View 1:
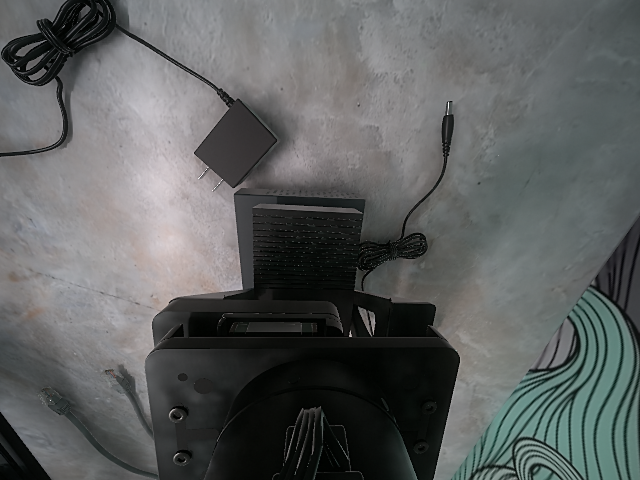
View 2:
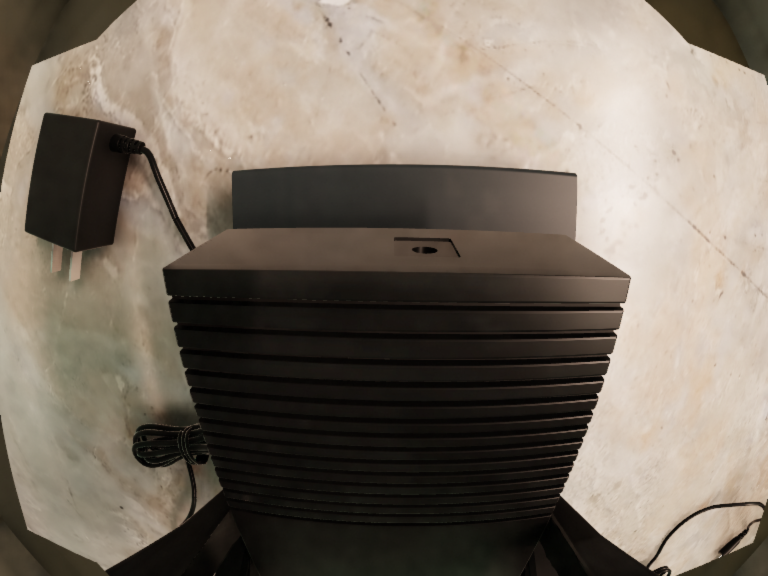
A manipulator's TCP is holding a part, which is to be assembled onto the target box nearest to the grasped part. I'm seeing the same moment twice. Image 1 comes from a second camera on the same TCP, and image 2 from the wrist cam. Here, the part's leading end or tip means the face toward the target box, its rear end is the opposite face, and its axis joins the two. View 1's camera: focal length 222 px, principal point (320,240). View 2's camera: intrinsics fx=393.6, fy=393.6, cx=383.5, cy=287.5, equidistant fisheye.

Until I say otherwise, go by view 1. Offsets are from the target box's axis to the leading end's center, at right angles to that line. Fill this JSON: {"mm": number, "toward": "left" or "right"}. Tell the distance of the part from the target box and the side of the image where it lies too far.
{"mm": 4.1, "toward": "right"}

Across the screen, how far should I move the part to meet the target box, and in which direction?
4.1 mm to the left

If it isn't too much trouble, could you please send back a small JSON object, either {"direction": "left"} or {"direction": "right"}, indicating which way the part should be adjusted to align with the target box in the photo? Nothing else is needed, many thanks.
{"direction": "left"}

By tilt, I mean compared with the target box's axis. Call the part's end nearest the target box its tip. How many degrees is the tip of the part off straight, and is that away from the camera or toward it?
9°, away from the camera

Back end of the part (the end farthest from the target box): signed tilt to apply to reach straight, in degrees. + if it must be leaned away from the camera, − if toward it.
9°

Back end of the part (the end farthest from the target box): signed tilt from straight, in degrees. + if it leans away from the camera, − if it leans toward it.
-9°

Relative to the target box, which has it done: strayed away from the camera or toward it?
toward

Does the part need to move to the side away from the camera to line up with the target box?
Yes

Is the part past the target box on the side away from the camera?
No
